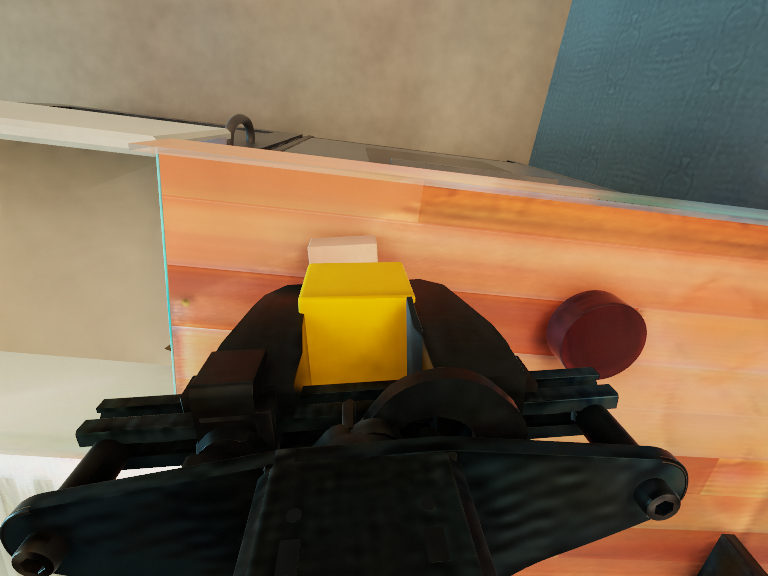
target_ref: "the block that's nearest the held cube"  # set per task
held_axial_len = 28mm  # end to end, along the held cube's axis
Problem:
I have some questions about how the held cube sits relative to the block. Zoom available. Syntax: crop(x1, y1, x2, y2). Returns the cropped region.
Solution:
crop(260, 170, 490, 400)
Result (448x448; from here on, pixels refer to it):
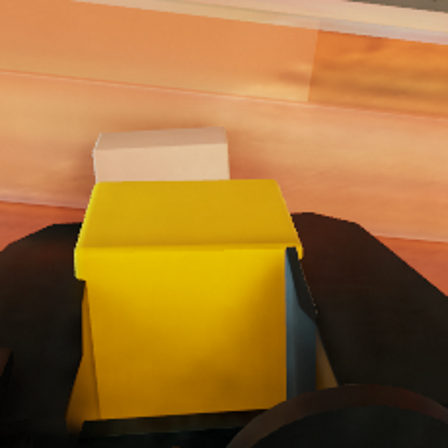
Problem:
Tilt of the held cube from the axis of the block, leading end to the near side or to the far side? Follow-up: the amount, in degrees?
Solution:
far side, 1°
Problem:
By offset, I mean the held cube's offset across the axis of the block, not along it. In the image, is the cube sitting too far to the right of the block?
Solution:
Yes
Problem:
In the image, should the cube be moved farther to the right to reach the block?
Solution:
No
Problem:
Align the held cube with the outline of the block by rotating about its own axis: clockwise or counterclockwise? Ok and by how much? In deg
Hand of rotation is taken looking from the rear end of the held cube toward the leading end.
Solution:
counterclockwise, 3°
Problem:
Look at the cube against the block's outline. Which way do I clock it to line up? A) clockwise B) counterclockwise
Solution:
B
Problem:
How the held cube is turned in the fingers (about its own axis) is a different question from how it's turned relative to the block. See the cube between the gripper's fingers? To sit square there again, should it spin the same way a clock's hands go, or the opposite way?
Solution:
It should spin the opposite way to a clock's hands, by 2°.
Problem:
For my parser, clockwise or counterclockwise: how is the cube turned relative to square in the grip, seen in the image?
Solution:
clockwise
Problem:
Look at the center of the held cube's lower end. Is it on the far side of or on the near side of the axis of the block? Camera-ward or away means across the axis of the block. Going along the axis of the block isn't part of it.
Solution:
near side
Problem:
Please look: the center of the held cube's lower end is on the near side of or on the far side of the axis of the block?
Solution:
near side
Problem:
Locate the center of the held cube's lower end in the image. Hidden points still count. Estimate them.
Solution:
(188, 262)
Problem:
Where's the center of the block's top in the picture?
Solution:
(165, 210)
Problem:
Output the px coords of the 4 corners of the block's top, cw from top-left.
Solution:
(91, 150), (228, 142), (234, 266), (105, 274)
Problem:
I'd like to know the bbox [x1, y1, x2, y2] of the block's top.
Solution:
[91, 142, 234, 274]
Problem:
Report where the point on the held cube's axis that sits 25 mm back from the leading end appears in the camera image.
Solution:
(190, 337)
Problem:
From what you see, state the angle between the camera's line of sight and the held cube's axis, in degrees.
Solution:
23°
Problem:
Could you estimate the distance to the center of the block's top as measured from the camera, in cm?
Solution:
17.7 cm
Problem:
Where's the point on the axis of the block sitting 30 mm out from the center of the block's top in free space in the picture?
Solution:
(160, 269)
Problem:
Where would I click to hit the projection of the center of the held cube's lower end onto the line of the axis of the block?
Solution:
(156, 309)
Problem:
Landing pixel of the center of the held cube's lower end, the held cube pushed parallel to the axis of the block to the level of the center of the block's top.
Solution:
(189, 173)
